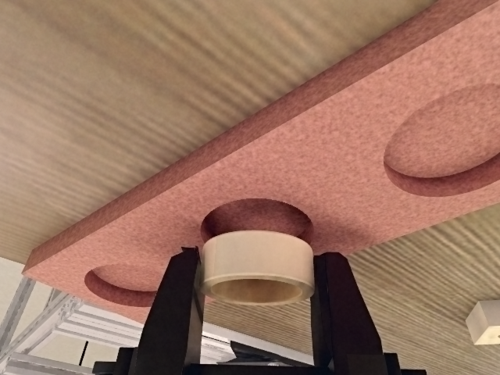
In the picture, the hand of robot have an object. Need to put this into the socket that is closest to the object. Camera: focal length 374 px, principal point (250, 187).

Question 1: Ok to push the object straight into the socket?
No. Swing the object's tail end 11° closer to the camera, pivoting on its leading end. Move the object 2.8 mm farther from the camera. Then push it straight in.
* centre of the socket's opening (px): (257, 234)
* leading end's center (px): (257, 251)
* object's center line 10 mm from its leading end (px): (256, 278)
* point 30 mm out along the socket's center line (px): (257, 308)
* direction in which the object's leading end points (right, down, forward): [0.03, -0.86, 0.50]
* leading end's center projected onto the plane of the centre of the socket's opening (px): (257, 230)
